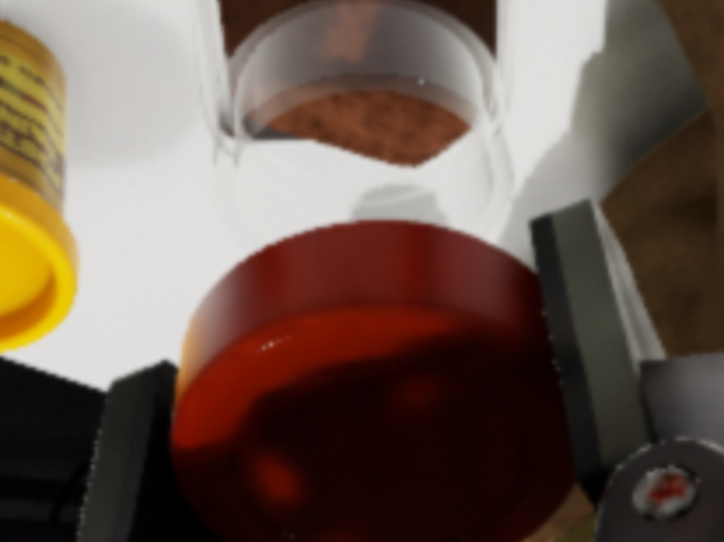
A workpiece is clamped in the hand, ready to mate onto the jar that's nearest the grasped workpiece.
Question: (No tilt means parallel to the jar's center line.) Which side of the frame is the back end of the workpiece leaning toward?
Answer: Left

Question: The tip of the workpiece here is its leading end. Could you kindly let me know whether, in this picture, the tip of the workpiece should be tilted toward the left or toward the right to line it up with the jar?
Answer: The tip should be tilted toward the left.

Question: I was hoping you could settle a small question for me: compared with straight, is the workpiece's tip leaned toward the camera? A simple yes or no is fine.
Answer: No

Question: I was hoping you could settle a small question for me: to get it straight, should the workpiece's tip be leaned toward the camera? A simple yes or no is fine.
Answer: Yes

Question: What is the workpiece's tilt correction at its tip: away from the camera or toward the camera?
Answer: The tip needs 10° toward the camera.
